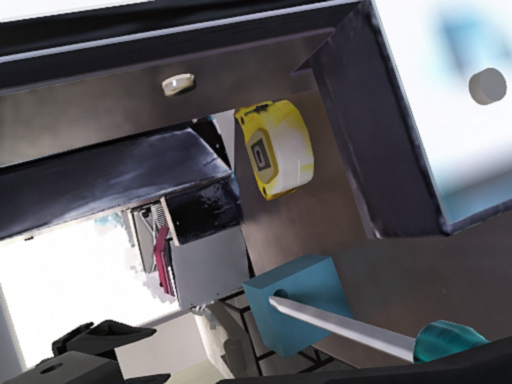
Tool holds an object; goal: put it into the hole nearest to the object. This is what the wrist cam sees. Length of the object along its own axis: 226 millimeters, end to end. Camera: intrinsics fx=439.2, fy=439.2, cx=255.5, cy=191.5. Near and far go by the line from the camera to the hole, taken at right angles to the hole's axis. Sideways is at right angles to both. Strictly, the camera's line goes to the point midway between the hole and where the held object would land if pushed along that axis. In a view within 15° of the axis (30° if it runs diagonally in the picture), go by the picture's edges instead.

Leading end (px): [270, 300]
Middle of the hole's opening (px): [280, 297]
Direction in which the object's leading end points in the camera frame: [-0.34, 0.09, 0.94]
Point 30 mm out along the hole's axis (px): [302, 305]
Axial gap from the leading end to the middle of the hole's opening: 3 mm
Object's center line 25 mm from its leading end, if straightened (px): [286, 307]
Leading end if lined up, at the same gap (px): [282, 298]
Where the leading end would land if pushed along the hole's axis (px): [268, 300]
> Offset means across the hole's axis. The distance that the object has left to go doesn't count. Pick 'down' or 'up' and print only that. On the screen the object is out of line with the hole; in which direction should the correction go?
up
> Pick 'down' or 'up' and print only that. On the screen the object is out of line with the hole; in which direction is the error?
down
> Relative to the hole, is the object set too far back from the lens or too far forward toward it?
Too far forward toward the lens, 7 mm.
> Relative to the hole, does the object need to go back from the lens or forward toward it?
Back from the lens, 7 mm.
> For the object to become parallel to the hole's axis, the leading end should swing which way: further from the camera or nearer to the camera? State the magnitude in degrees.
1 degree further
